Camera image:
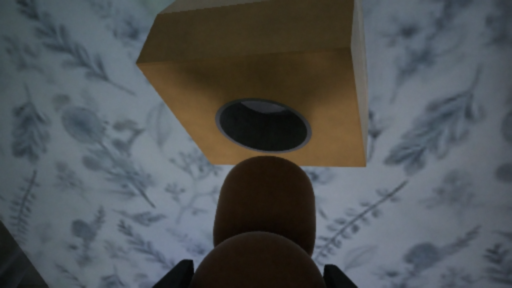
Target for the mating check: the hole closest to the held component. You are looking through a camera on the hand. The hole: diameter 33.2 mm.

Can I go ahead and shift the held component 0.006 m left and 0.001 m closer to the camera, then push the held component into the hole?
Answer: No. Swing the held component's tail end 3° left and 28° farther from the camera, pivoting on its leading end. Then make that move, and guide it straight in.
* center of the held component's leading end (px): (268, 189)
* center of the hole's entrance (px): (262, 128)
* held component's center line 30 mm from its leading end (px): (262, 255)
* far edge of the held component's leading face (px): (262, 221)
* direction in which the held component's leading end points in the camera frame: [0.08, -0.53, 0.85]
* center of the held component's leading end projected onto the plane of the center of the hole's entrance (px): (278, 133)
